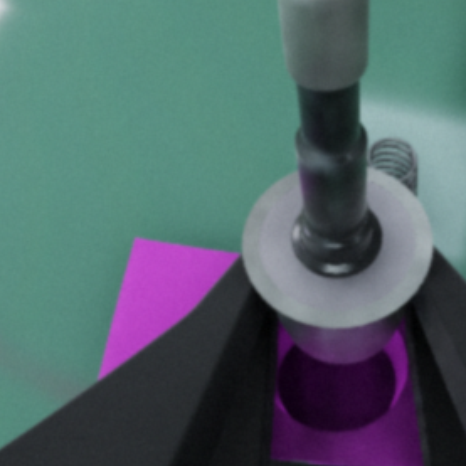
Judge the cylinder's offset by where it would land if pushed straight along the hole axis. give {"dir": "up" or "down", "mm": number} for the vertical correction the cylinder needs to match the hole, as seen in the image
{"dir": "down", "mm": 11}

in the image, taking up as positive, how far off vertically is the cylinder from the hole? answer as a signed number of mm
+11 mm

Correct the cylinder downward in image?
Yes

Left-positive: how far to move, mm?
1 mm

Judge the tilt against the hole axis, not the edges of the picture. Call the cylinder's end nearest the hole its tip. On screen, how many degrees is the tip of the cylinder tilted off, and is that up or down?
5°, down

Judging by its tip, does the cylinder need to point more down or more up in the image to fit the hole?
up

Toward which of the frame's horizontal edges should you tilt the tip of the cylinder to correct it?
Toward the top edge
